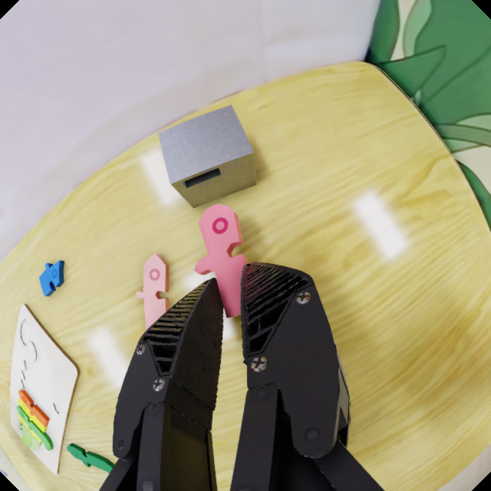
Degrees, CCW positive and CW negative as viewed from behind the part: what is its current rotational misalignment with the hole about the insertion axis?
11°

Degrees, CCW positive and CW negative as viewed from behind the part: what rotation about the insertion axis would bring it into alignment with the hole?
-11°

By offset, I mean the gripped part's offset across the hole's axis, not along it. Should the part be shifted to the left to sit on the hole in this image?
Yes

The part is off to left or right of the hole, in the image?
Right

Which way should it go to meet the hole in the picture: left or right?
Left

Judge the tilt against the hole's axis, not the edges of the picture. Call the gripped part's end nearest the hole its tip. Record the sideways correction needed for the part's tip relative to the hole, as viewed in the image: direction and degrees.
Left, 3°

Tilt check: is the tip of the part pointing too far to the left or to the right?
right

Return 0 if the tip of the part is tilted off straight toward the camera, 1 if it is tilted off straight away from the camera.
1

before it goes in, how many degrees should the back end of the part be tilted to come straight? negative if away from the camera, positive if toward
-8°
